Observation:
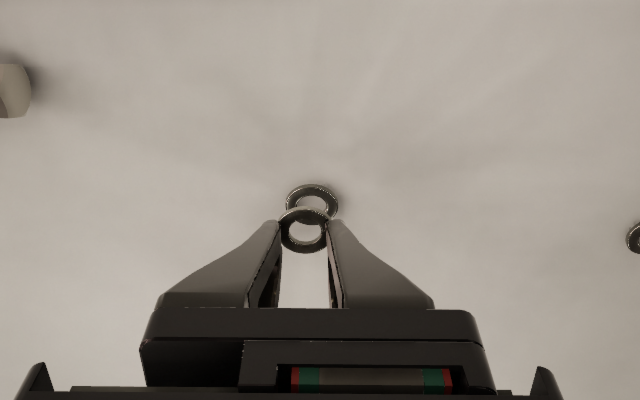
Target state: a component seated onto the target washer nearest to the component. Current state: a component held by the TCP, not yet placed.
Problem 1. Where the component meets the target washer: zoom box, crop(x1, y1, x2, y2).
crop(210, 90, 380, 260)
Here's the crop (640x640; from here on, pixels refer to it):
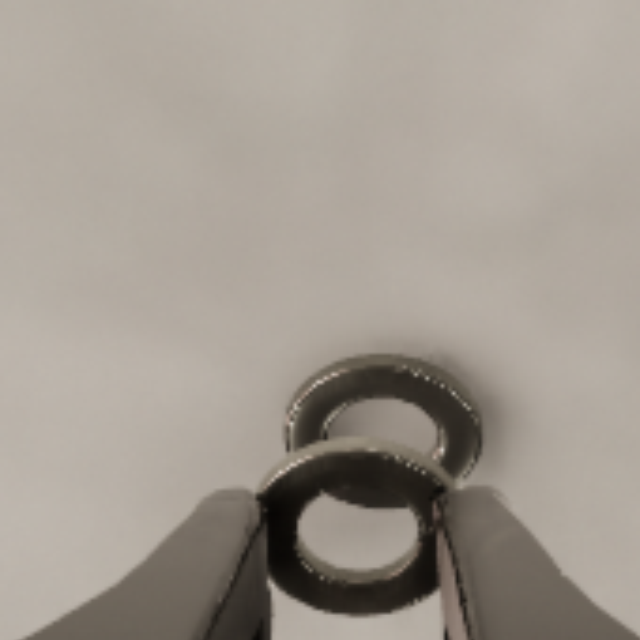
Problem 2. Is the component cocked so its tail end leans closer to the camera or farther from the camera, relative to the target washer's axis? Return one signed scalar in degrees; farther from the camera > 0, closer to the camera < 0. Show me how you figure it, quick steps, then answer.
If it were straight, the component would be seen about 45° from end-on
It's seen about 39° from end-on
Its tail end leans 45 - 39 = 6° closer to the camera, so its leading end points farther from the camera
=> -6
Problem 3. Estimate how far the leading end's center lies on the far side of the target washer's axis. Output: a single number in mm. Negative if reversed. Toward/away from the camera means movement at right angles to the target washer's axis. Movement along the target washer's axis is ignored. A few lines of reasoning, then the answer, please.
Leading end at (358, 522), target washer at (383, 441)
Gap along the axis ≈ 19.8 mm
Pushed straight on, it lands at (365, 376)
Its miss has a component of 64.6 px closer to the camera
Scale that way ≈ 7.64 px/mm
Offset = 64.6 / 7.64 = 8.5 mm
=> -8.5
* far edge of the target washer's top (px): (380, 512)
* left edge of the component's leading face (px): (248, 518)
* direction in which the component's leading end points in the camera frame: [0.00, -0.60, 0.80]
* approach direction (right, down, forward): [0.02, -0.67, 0.74]
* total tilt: 6 degrees
